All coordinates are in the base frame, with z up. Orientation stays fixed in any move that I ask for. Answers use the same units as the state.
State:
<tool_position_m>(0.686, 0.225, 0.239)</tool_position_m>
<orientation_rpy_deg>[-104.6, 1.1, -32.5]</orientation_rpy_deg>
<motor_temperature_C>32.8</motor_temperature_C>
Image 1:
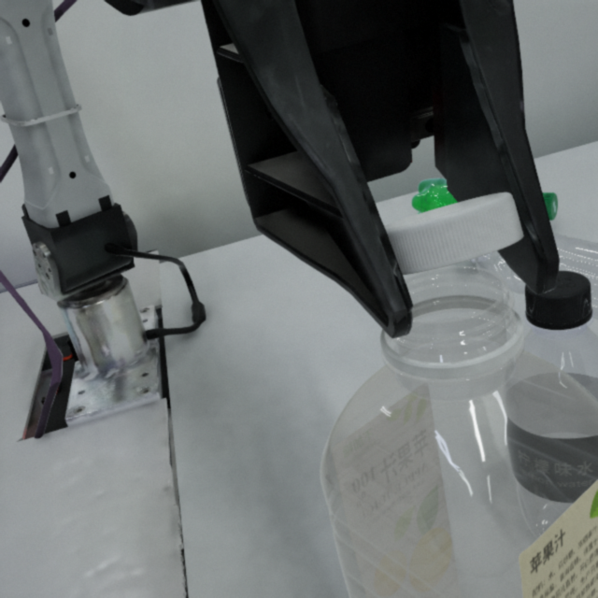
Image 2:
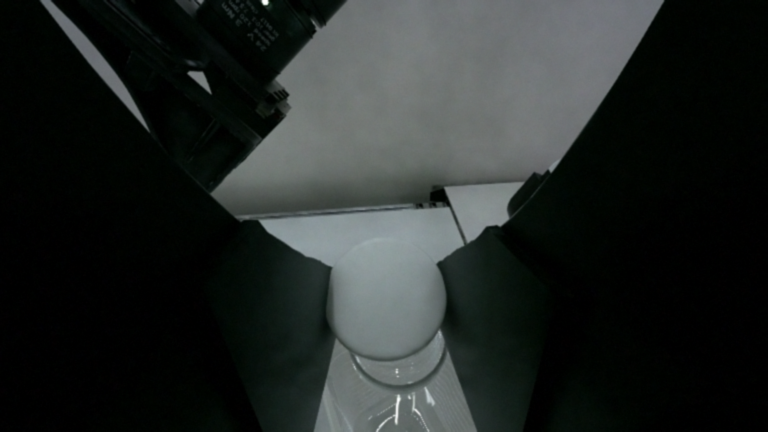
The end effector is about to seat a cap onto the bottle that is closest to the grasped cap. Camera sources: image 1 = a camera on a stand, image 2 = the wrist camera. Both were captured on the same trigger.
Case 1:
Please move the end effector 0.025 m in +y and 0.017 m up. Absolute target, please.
(0.686, 0.250, 0.256)

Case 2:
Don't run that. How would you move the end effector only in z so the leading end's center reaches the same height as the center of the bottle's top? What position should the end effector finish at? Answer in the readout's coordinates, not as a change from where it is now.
(0.686, 0.225, 0.228)
